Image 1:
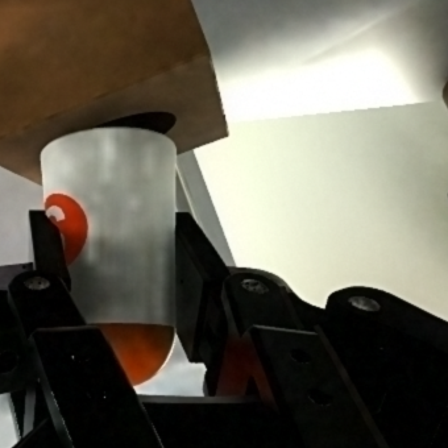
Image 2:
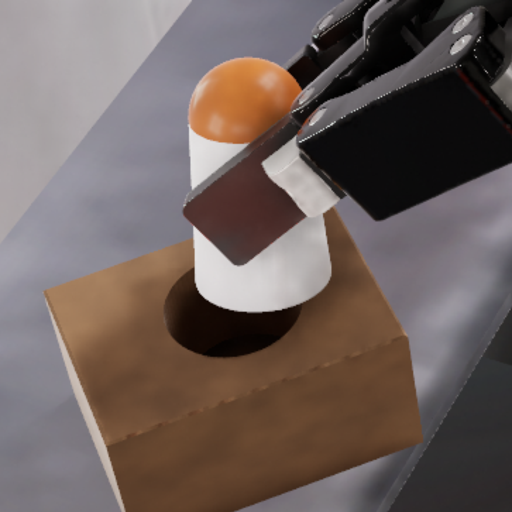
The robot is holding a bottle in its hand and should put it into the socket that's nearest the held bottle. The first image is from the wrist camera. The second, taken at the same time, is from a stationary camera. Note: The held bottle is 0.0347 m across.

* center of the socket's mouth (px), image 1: x=111, y=141
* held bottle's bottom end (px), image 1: x=106, y=151
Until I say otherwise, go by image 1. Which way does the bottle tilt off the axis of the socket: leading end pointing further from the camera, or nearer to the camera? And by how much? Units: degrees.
6° further
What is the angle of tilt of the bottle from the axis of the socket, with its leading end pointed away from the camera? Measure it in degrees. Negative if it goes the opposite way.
6
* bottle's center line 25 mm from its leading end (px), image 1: x=110, y=244
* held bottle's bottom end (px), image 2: x=263, y=277
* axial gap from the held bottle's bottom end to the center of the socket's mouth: 5 mm
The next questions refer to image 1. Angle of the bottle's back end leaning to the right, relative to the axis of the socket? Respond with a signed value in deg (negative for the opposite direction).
-14
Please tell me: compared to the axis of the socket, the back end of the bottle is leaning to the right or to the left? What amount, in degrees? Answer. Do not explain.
14° left
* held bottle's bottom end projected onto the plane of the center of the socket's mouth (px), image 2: x=266, y=290
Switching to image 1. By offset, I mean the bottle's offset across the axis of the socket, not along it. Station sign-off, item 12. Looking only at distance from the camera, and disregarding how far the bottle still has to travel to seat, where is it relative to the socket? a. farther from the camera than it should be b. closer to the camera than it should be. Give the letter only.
b
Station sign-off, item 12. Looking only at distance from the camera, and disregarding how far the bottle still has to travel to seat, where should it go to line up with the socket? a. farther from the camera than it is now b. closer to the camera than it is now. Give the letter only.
a
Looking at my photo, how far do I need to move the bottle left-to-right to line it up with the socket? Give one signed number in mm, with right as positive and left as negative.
+2 mm
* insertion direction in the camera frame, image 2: [0.16, 0.69, 0.71]
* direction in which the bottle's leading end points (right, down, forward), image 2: [0.09, 0.86, 0.51]
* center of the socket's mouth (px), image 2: x=232, y=304
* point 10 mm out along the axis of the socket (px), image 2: x=226, y=277
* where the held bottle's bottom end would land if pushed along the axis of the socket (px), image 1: x=101, y=134
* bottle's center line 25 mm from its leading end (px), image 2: x=255, y=191
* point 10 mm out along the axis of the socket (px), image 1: x=122, y=175
